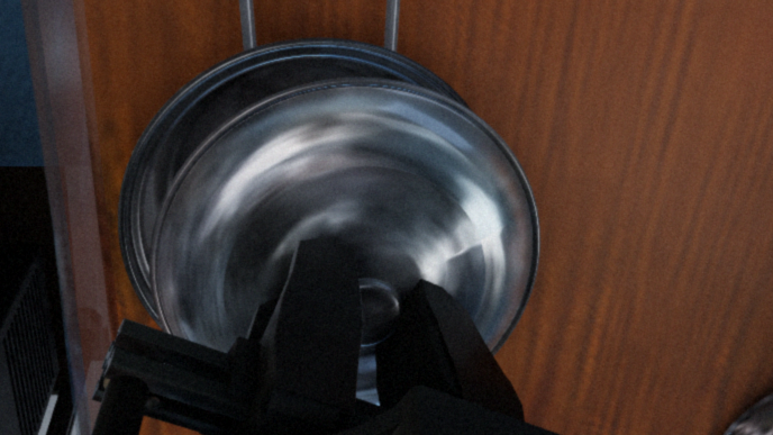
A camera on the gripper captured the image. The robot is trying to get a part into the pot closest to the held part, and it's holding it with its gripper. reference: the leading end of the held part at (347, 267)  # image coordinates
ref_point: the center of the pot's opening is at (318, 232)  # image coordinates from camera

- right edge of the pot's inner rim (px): (497, 186)
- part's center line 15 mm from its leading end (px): (357, 297)
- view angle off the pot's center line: 27°
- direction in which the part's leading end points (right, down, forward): [-0.17, -0.44, 0.88]
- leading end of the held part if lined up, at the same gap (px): (324, 258)
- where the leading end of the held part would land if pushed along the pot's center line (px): (340, 241)
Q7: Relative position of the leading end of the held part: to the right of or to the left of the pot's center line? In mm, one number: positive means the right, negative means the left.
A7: 5.0
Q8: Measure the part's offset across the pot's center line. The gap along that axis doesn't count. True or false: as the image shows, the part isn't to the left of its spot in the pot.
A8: True
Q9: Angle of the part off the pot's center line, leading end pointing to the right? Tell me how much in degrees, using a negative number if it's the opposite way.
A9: -1
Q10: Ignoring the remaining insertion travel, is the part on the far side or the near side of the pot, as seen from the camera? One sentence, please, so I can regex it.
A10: It is on the far side.
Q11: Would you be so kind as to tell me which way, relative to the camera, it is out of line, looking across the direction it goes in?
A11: Away from the camera
